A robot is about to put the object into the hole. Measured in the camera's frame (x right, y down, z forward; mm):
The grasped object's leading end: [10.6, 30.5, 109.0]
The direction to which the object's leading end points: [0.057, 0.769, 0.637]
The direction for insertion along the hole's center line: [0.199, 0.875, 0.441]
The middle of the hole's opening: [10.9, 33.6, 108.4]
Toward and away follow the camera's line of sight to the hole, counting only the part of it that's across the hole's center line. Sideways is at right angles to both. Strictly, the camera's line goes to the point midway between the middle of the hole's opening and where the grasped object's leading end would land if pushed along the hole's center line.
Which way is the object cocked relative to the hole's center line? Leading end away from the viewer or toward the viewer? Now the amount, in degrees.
13.5° away
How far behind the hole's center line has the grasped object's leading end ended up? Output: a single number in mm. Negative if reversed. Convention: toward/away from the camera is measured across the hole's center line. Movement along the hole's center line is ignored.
1.9
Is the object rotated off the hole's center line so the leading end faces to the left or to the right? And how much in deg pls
7.1° left
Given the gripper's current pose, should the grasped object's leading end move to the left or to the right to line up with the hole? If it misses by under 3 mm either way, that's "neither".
neither
